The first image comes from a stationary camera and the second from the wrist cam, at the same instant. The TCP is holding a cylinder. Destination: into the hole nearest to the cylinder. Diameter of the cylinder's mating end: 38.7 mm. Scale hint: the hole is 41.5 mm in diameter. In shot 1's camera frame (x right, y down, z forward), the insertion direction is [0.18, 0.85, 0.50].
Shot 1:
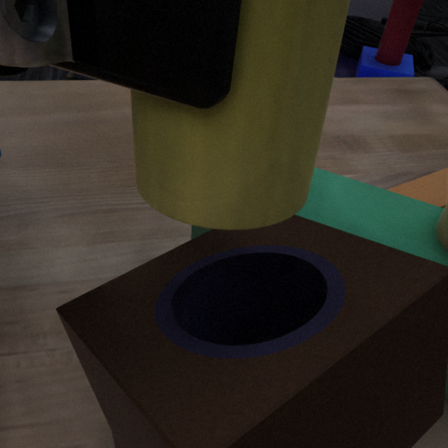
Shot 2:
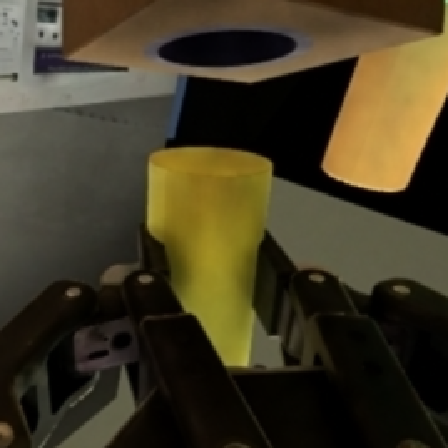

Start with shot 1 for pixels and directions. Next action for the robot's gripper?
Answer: Tilt the cylinder's tail end 13° left and 8° away from the camera, pivoting on its leading end. Shift the cylinder 1.0 mm right and 3.6 mm away from the camera. Then guide it straight in.
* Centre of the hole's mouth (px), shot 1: [247, 292]
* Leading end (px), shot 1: [221, 183]
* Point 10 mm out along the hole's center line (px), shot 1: [241, 260]
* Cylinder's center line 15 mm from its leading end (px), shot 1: [226, 117]
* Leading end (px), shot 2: [209, 159]
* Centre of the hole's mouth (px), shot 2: [225, 51]
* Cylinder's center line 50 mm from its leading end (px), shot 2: [198, 299]
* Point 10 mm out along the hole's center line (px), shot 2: [224, 84]
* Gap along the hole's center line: 32.7 mm
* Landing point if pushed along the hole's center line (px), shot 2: [212, 51]
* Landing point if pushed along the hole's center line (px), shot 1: [244, 300]
